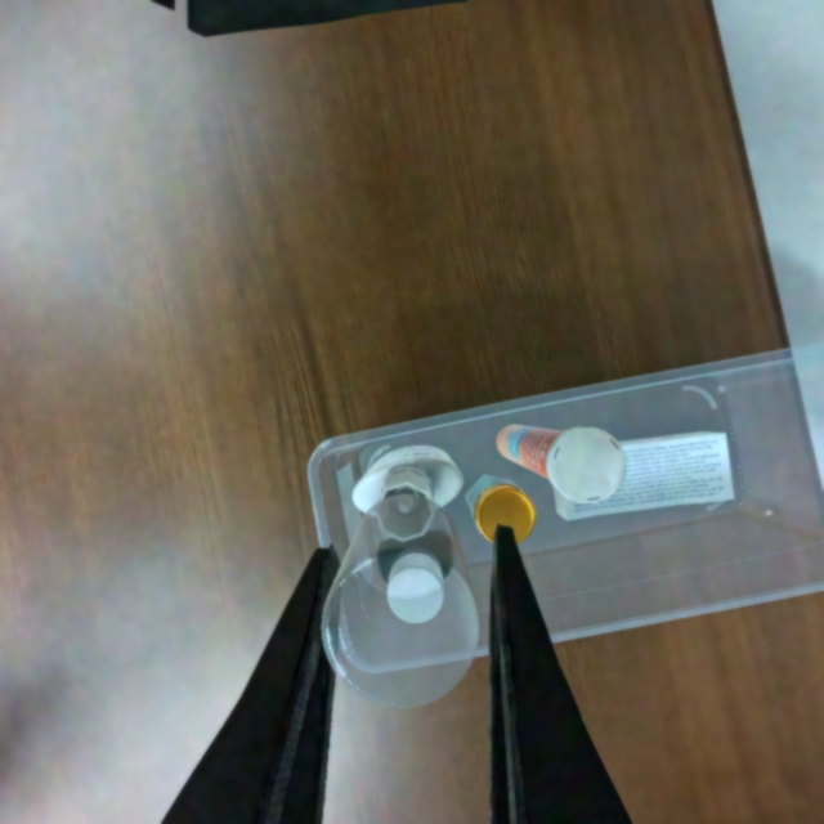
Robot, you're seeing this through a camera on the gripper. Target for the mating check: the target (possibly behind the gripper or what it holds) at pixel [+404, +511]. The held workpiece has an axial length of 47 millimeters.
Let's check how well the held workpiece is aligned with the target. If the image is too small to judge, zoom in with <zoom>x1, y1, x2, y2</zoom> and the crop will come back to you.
<zoom>260, 410, 540, 690</zoom>
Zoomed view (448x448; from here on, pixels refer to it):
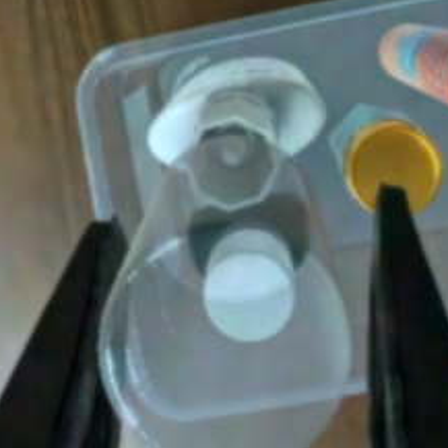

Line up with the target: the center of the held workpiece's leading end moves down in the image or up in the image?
Down

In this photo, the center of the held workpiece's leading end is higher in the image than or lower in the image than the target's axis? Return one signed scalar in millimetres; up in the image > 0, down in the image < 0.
3

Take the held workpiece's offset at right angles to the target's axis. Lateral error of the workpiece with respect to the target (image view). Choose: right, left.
Right

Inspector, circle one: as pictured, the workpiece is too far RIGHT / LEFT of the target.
Right
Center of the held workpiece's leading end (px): (234, 218)
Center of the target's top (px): (231, 163)
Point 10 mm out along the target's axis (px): (230, 173)
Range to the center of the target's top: 17.6 cm
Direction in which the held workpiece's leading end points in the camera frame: [0.01, 0.00, 1.00]
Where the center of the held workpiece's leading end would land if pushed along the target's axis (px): (240, 153)
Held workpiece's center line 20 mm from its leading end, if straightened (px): (231, 261)
